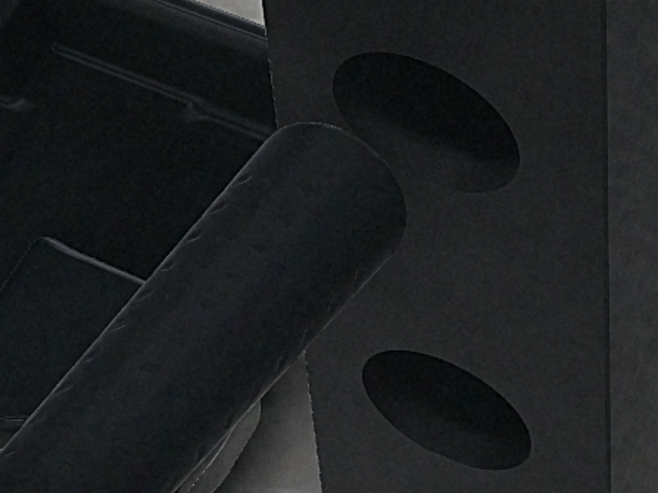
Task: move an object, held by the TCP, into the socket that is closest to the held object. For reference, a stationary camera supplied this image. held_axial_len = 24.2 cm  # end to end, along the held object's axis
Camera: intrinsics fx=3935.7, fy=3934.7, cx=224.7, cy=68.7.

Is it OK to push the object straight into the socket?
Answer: No. Swing the object's back end 8° right and 13° to the far side, pivoting on its leading end. Shift the object 6 mm right and 4 mm to the near side. Then slide it straight in.
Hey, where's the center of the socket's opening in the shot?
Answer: (425, 123)
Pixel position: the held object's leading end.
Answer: (339, 186)
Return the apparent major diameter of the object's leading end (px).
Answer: 167 px
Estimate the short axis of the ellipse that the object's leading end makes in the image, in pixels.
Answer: 111 px
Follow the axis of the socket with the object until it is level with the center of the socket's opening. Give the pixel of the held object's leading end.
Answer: (382, 114)
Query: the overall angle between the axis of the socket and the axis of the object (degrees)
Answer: 15°
